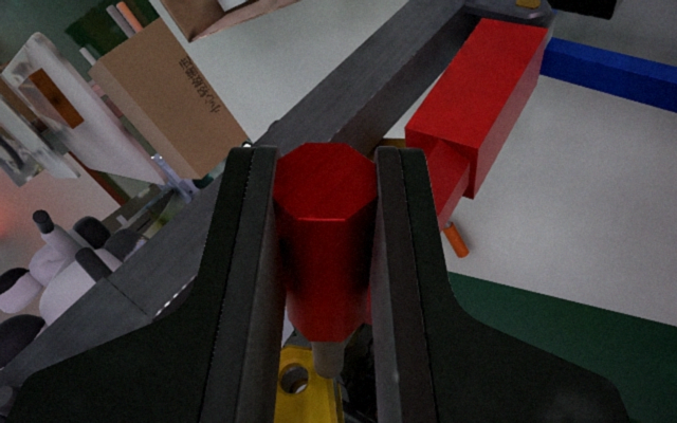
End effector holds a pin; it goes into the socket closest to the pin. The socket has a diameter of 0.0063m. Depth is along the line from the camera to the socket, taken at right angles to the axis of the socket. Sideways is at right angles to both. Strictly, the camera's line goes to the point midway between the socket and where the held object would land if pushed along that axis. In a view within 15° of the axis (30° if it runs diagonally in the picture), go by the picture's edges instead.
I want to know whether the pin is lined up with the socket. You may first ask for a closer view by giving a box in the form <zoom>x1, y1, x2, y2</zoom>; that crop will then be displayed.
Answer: <zoom>220, 223, 420, 423</zoom>
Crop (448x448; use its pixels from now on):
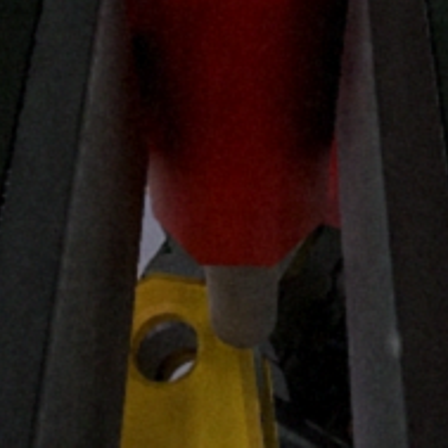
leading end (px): [243, 325]
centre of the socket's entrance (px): [163, 345]
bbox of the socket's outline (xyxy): [129, 310, 197, 380]
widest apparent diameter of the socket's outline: 73 px
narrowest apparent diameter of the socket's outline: 65 px
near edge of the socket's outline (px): [178, 375]
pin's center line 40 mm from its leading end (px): [237, 78]
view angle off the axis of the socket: 24 degrees
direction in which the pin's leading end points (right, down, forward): [-0.01, 0.64, 0.77]
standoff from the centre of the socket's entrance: 3 mm
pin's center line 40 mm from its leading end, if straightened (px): [139, 89]
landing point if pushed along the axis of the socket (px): [248, 335]
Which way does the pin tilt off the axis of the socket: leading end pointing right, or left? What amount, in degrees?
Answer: left, 8 degrees
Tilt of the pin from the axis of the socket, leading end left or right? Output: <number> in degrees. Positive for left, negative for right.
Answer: +8
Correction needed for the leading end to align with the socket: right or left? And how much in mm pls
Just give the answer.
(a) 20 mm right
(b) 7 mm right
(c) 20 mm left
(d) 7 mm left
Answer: d
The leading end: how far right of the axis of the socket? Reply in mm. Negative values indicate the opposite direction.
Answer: +7
